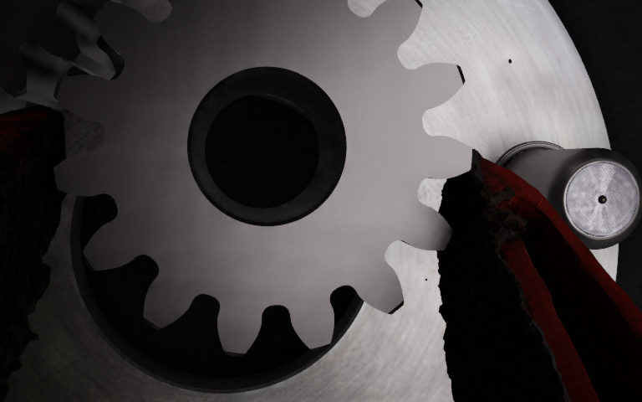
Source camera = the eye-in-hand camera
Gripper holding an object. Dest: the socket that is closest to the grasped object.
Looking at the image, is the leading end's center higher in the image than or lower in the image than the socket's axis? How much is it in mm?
higher, 14.6 mm

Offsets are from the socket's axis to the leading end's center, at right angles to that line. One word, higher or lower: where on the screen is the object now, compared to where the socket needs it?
higher

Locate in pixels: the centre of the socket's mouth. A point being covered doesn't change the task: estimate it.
(224, 240)

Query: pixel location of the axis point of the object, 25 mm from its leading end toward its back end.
(267, 146)

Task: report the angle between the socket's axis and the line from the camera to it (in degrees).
6°

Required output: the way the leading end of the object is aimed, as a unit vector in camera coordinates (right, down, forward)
[-0.10, -0.05, 0.99]

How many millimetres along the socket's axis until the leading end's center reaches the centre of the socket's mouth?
Can't tell exactly from nearly end-on: probably 21 to 35 mm. A look from the side would help.

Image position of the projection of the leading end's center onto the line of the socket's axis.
(215, 262)

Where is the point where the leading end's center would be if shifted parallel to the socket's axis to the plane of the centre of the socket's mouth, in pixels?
(261, 153)
